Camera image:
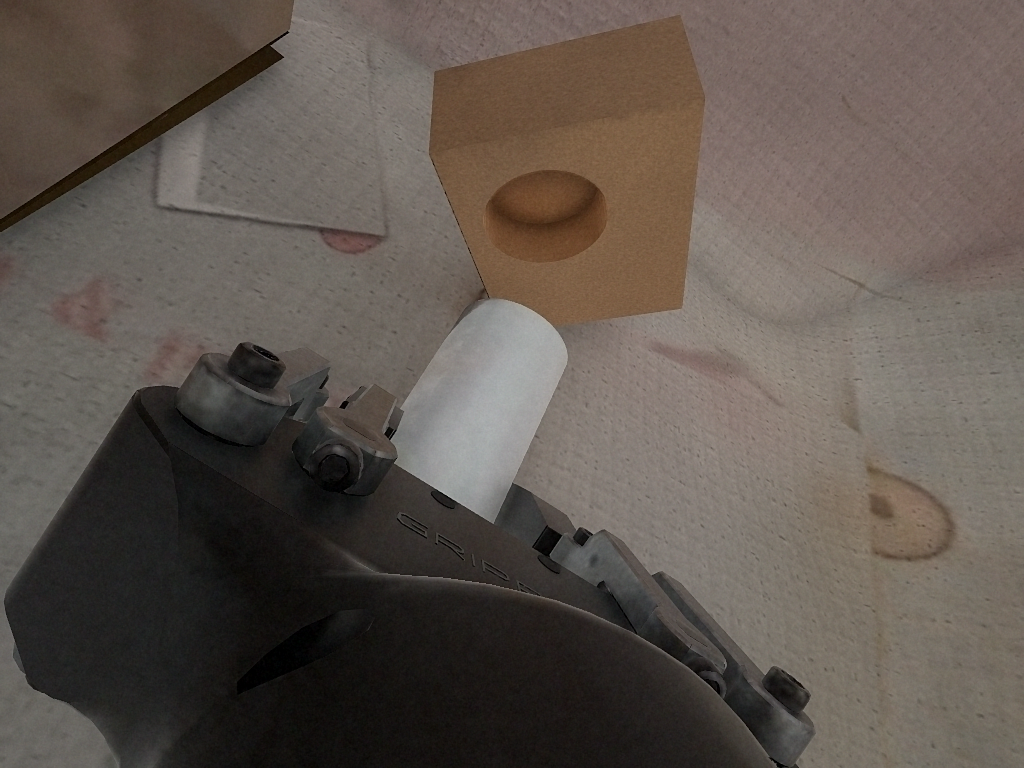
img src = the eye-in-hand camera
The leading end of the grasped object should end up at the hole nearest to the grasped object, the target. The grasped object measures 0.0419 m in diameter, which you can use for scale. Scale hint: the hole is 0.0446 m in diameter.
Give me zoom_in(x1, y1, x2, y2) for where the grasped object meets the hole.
zoom_in(280, 110, 840, 670)
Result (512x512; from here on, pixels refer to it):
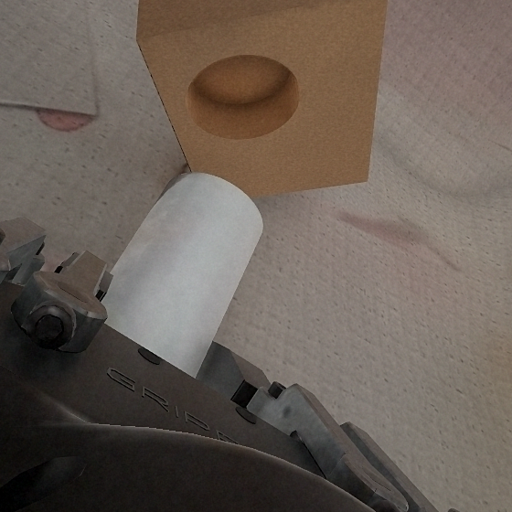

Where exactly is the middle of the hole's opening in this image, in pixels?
(242, 101)

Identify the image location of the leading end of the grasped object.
(212, 212)

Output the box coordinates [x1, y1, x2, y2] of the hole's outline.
[185, 54, 299, 139]

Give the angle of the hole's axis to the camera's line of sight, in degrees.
45°

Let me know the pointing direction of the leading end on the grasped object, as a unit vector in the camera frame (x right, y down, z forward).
[0.39, -0.75, 0.53]

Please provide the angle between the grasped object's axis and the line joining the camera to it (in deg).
54°

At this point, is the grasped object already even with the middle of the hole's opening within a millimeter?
no

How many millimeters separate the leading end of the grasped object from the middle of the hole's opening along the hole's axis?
37.4 mm

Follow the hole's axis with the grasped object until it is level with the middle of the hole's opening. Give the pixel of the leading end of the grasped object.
(210, 138)

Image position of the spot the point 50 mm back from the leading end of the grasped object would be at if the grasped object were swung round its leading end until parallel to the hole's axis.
(216, 333)

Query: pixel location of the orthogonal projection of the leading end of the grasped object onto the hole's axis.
(248, 179)

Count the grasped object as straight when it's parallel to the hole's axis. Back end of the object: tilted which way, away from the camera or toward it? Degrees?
Toward the camera, 9°

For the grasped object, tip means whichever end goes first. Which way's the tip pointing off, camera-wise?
Away from the camera.

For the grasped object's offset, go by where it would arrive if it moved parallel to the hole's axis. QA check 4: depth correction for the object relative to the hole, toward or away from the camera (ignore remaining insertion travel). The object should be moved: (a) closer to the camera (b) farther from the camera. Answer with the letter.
a

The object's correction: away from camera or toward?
Toward the camera.

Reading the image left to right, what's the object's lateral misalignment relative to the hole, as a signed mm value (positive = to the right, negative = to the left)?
-13.8 mm

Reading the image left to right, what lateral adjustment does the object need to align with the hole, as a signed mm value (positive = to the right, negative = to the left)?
+13.8 mm

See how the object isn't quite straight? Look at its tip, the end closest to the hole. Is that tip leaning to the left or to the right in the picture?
Right

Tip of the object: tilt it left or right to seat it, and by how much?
Left by 24°

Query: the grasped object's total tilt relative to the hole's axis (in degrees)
25°
